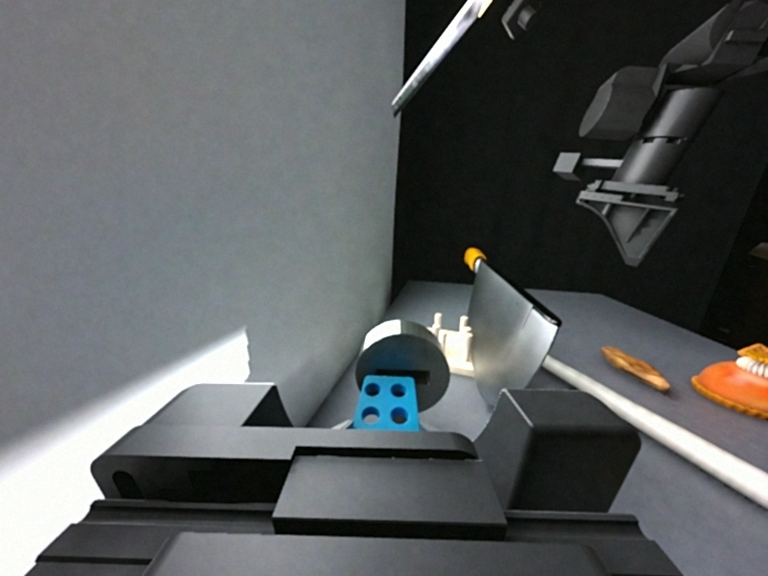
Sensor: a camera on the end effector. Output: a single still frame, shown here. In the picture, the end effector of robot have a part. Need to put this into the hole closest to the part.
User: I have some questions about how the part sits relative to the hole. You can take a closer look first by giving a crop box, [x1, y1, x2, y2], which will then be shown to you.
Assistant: [320, 340, 450, 470]
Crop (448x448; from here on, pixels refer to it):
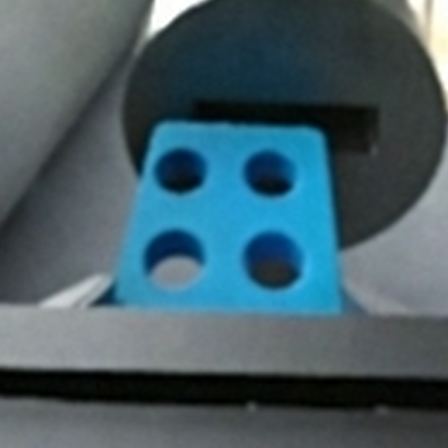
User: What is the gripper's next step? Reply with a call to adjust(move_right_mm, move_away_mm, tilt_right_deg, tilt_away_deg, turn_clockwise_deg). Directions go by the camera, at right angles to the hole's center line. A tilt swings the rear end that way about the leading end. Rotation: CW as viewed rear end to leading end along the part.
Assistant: adjust(10.6, 0.3, 1, -10, 1)
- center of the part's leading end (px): [238, 137]
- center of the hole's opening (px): [283, 127]
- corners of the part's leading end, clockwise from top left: [158, 121], [319, 125], [318, 153], [160, 148]
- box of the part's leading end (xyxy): [158, 121, 319, 153]
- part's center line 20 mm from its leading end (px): [234, 213]
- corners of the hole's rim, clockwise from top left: [189, 100], [379, 106], [376, 154], [190, 147]
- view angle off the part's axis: 48 deg
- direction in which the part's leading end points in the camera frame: [0.06, -0.42, 0.90]
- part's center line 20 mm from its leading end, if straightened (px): [235, 200]
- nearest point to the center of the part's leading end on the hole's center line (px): [284, 139]
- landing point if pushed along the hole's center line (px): [239, 125]
